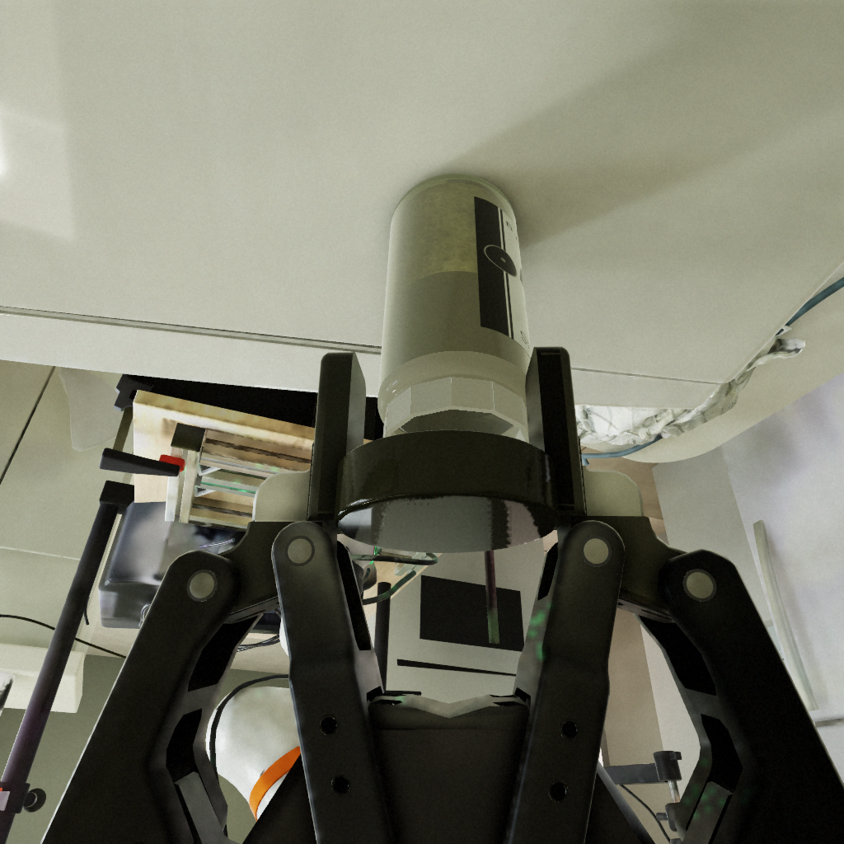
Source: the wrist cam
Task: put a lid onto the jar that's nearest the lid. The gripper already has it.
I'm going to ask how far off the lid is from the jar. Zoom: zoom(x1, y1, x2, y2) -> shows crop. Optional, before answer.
zoom(210, 140, 720, 650)
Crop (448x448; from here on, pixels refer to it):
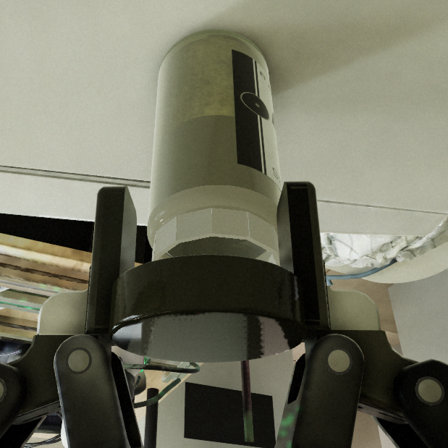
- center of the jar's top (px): (216, 271)
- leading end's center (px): (206, 292)
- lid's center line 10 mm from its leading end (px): (207, 333)
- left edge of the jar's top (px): (150, 272)
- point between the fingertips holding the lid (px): (206, 193)
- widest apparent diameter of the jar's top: 131 px
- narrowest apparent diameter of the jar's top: 68 px
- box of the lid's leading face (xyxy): [112, 253, 301, 320]
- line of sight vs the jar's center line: 58.6°
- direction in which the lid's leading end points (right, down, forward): [0.00, -0.90, 0.43]
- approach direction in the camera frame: [0.02, -0.83, 0.56]
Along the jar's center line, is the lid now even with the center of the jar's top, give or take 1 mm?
no
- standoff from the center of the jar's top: 0.0191 m
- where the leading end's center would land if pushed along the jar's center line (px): (206, 227)
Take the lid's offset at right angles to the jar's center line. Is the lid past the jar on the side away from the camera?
No
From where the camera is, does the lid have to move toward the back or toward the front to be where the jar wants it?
back
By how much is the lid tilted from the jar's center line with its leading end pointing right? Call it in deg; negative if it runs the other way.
-0.4
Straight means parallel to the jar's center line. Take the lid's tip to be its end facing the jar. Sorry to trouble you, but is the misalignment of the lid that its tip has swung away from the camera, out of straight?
No
